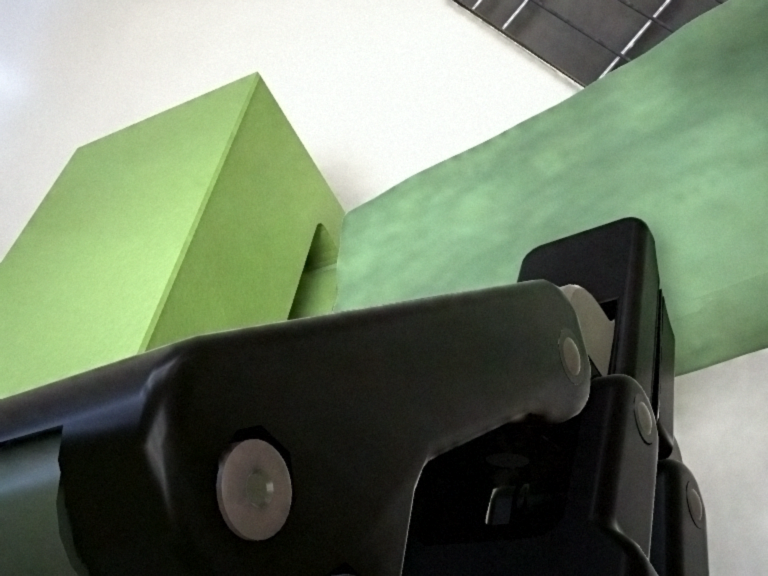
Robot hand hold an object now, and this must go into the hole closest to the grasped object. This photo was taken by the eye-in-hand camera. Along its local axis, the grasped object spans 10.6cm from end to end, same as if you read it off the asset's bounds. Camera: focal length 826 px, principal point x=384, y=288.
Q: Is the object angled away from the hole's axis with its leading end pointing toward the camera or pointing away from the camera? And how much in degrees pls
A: 1° away

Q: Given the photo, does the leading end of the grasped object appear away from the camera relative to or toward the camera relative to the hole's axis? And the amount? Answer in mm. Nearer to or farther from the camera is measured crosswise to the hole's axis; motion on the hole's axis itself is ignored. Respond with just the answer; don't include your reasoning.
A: 0.1 mm toward

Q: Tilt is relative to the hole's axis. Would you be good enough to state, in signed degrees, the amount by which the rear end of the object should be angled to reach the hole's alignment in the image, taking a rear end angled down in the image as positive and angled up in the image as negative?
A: +9°
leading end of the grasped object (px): x=335, y=334
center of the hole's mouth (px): x=302, y=344
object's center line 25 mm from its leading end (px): x=435, y=284
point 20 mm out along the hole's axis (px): x=385, y=321
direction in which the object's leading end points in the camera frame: [-0.83, 0.42, 0.37]
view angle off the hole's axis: 63°
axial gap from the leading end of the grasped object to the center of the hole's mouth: 8.2 mm
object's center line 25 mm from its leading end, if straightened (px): x=443, y=303
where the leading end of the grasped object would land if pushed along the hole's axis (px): x=302, y=343
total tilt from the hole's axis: 10°
